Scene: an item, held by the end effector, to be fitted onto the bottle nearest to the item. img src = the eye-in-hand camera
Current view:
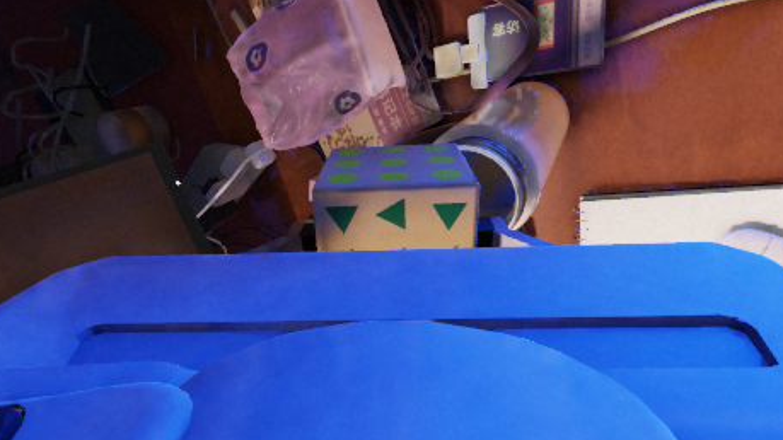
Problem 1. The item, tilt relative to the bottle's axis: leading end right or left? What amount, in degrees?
left, 25 deg
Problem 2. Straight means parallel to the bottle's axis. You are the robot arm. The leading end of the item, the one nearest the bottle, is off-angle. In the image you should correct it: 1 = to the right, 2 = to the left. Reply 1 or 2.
1
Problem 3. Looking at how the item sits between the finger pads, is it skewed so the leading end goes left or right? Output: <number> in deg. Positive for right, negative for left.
0
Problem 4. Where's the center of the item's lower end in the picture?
x=395, y=203
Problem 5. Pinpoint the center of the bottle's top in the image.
x=464, y=199
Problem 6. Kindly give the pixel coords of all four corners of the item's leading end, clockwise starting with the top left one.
x=331, y=147, x=456, y=142, x=452, y=254, x=341, y=257
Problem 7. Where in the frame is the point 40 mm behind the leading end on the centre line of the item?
x=396, y=240
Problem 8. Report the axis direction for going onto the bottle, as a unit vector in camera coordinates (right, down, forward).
[0.46, -0.43, 0.78]
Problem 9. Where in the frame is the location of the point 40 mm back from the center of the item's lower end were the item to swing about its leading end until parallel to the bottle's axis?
x=355, y=238
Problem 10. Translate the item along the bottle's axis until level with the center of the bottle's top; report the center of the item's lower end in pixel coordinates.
x=412, y=188
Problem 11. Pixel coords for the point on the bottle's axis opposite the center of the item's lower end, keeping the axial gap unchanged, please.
x=450, y=216
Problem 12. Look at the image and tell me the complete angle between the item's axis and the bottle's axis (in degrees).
25 deg
